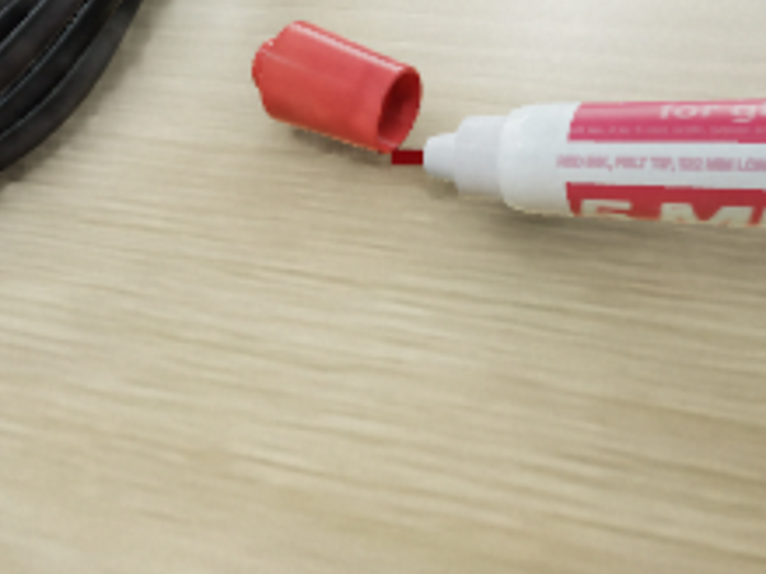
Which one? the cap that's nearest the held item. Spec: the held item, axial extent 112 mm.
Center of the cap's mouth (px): [399, 111]
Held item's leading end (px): [393, 156]
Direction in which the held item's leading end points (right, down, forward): [-0.87, -0.09, 0.49]
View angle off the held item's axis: 62.6 degrees
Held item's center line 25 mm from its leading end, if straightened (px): [531, 210]
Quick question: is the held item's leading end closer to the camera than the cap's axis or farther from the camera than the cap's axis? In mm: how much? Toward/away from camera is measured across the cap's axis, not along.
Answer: 3.3 mm closer
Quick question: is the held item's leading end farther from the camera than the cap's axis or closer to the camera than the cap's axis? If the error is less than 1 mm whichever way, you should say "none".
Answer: Closer
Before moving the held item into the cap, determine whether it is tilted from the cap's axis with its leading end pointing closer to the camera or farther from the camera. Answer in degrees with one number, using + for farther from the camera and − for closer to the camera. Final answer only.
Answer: +2.1
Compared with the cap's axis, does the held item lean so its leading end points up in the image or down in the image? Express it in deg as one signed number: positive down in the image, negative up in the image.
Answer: +17.8
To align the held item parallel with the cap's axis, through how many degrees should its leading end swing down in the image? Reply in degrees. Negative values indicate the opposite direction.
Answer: -17.8
